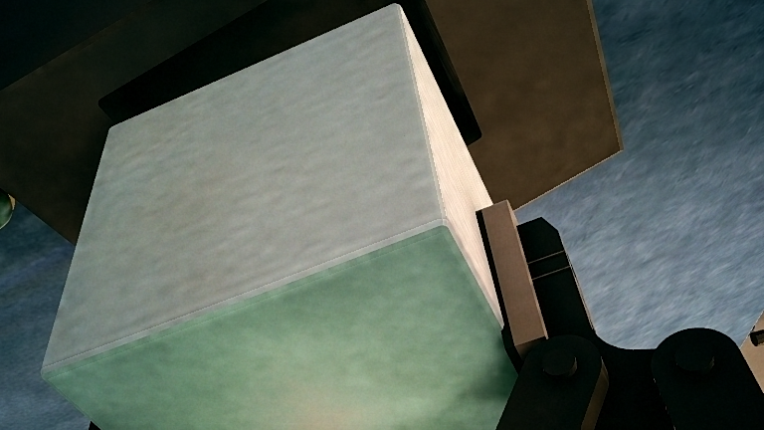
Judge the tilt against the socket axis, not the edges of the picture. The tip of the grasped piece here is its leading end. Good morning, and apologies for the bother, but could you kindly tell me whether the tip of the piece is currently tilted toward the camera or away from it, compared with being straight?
Away
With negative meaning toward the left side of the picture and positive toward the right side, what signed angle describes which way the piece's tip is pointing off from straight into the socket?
+14°
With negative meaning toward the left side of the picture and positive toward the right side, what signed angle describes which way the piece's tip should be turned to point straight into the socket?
-14°
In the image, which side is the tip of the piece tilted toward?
Right
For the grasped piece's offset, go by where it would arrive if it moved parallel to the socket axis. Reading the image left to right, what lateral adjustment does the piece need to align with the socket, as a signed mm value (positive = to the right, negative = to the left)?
+5 mm
